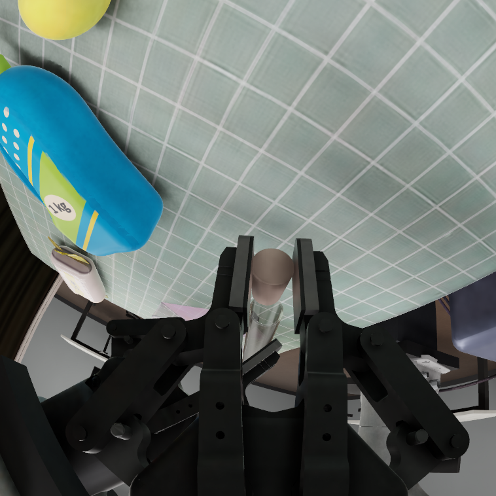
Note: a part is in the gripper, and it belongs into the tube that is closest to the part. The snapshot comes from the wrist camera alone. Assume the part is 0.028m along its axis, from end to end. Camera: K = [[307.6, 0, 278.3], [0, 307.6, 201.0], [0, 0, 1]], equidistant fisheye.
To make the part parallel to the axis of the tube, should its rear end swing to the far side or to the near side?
near side
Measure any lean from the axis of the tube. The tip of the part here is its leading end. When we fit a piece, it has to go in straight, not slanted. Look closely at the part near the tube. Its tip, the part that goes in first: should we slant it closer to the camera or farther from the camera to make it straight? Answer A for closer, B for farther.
B
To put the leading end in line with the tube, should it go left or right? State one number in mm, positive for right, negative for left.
2.3
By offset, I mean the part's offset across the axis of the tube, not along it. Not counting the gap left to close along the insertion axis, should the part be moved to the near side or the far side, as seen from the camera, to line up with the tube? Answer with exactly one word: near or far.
near
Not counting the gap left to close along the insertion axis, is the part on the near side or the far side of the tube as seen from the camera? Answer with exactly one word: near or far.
far
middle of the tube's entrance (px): (266, 309)
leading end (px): (266, 292)
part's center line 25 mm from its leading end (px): (272, 268)
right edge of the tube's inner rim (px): (281, 313)
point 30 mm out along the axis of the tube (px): (272, 287)
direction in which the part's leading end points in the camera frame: [-0.14, 0.68, 0.72]
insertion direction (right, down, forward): [-0.13, 0.65, 0.75]
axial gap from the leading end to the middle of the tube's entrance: 13.2 mm
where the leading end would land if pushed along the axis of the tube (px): (264, 301)
